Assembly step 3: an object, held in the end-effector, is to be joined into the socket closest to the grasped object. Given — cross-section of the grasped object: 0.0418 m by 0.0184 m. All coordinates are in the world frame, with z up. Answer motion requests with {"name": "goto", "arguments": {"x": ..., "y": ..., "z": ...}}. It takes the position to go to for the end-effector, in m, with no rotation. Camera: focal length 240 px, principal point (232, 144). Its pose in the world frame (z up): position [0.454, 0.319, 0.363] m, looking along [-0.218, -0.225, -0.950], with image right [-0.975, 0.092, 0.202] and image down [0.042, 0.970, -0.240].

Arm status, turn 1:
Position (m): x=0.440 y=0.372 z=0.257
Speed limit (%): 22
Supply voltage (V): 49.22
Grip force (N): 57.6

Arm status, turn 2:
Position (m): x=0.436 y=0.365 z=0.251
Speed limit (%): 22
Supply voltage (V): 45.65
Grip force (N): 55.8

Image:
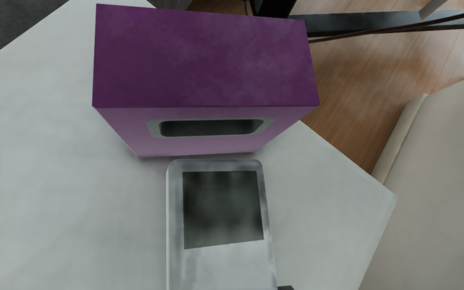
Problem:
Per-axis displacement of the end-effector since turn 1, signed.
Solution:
x=-0.004 y=-0.007 z=-0.006
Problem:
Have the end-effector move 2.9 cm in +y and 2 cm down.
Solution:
{"name": "goto", "arguments": {"x": 0.436, "y": 0.394, "z": 0.231}}
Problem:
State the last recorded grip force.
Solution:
55.8 N
